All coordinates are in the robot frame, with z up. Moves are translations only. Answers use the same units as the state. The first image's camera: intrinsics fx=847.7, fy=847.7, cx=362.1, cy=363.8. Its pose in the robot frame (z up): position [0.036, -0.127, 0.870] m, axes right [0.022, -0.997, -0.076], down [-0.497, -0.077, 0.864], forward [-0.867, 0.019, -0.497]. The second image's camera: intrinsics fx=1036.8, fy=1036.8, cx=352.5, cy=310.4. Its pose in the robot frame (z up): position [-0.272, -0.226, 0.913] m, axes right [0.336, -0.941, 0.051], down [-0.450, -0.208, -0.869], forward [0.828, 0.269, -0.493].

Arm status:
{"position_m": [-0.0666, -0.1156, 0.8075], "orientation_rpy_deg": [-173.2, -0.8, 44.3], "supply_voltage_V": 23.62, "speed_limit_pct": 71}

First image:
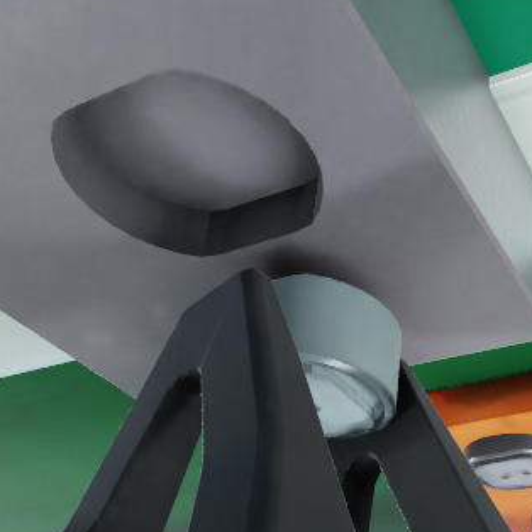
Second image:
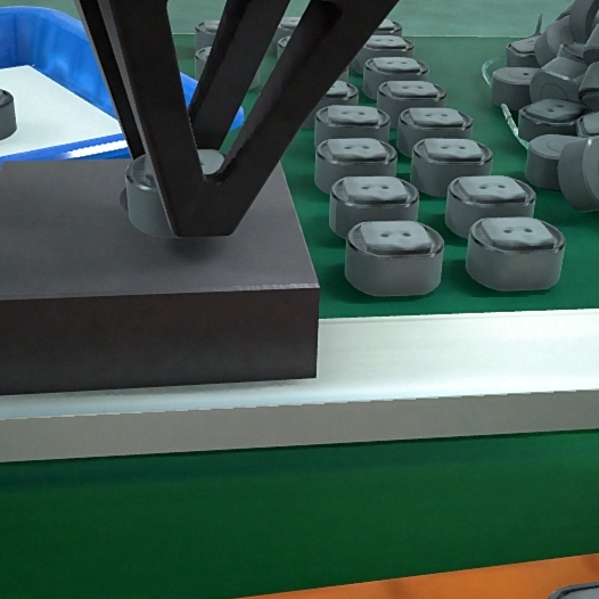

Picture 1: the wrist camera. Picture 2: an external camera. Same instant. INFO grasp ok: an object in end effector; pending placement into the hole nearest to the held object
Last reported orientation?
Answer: [-173.2, -0.8, 44.3]

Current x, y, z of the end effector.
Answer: [-0.0666, -0.1156, 0.8075]

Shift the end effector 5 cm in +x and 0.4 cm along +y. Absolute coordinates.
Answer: [-0.0166, -0.1116, 0.8075]
